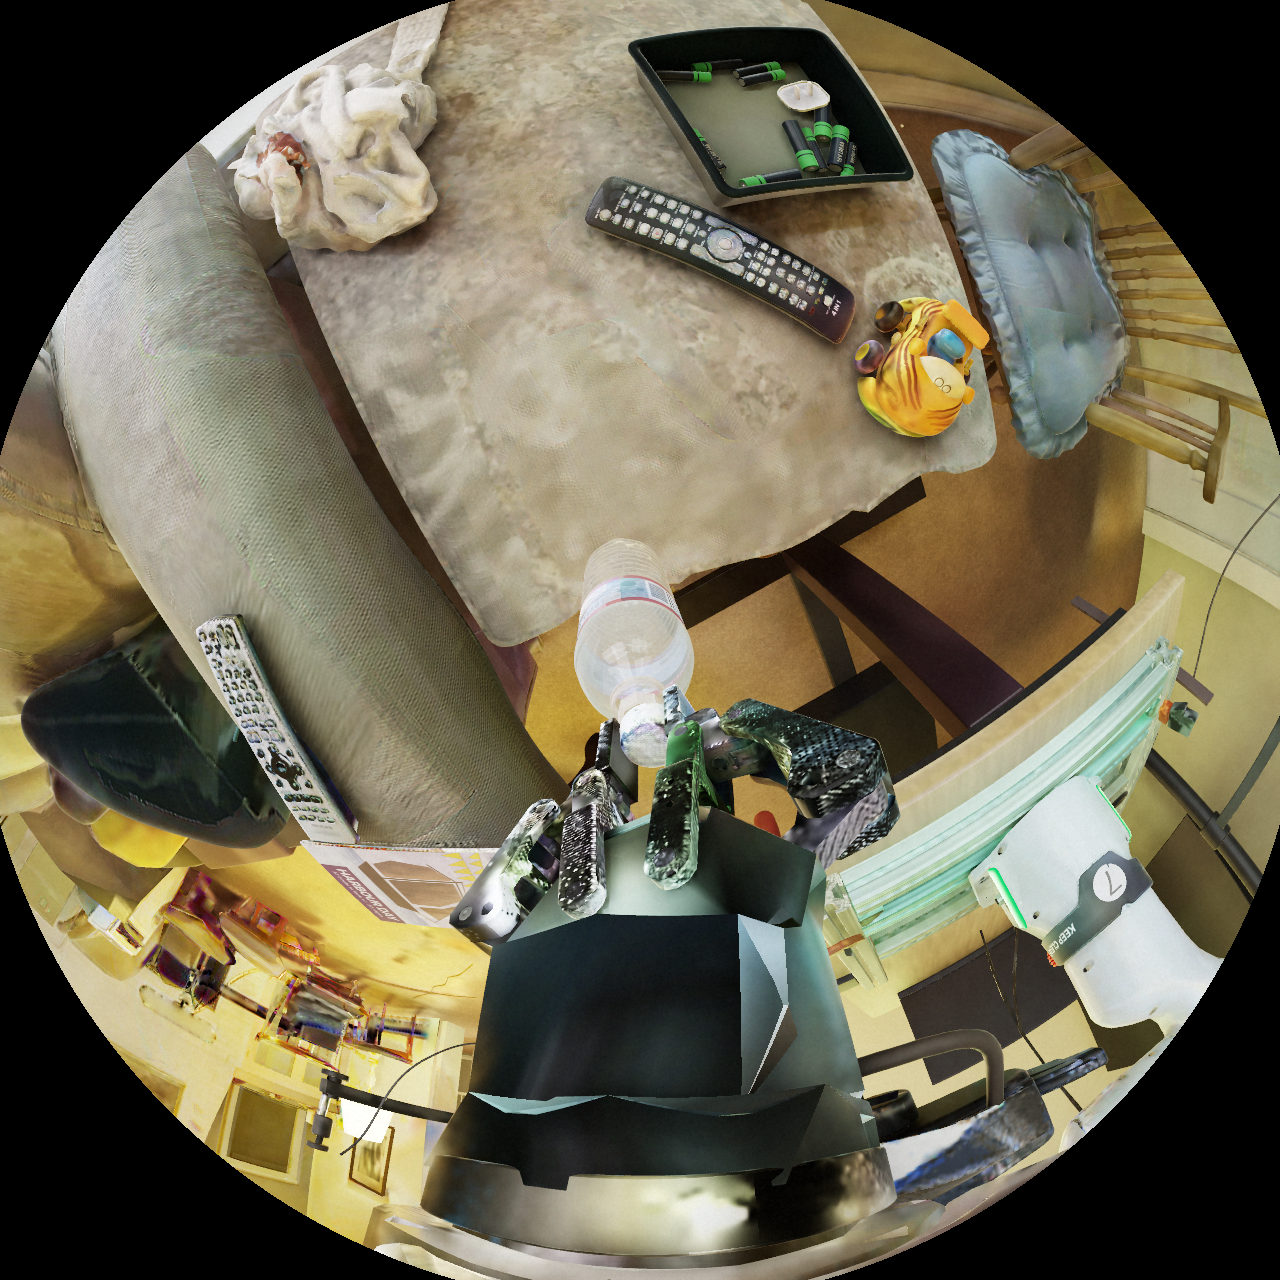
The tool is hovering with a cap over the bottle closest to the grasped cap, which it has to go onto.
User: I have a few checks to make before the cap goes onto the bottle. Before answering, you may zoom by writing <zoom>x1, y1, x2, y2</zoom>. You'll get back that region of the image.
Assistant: <zoom>600, 680, 720, 800</zoom>
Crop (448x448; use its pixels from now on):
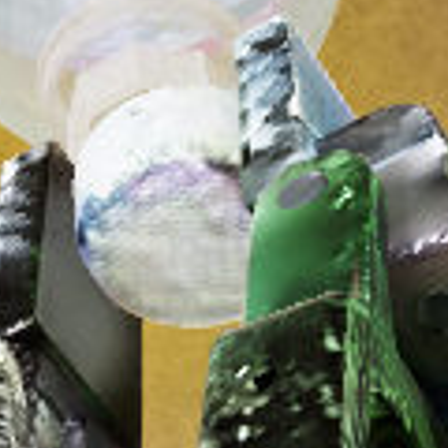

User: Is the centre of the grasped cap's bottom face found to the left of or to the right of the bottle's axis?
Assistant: Right

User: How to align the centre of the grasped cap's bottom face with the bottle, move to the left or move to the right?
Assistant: Left

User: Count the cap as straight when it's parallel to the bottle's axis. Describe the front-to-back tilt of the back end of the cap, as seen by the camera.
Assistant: Leaning toward the camera

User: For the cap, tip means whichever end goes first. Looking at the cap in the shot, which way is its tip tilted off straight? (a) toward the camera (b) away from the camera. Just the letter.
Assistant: b

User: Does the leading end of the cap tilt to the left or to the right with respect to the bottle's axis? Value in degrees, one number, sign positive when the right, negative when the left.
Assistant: +2

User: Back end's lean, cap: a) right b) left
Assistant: b

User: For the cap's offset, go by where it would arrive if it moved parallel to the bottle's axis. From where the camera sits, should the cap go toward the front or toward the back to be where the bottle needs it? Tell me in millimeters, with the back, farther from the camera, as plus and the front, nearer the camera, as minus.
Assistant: +3.8 mm

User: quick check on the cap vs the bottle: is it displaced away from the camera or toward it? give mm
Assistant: toward the camera, 3.8 mm

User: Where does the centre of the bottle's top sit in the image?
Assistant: [156, 149]

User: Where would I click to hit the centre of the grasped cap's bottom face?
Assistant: [192, 184]

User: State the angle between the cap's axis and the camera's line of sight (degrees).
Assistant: 34 degrees

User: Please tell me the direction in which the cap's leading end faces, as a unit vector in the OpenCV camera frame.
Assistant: [-0.02, -0.39, 0.92]

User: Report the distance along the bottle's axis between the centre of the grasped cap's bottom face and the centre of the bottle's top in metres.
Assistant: 0.0118 m

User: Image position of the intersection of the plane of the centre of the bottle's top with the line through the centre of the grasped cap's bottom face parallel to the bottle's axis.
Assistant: [183, 120]

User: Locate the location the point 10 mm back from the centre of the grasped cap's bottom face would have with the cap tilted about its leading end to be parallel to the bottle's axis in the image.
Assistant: [201, 242]

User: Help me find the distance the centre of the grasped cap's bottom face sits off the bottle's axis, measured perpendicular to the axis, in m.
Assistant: 0.0052 m
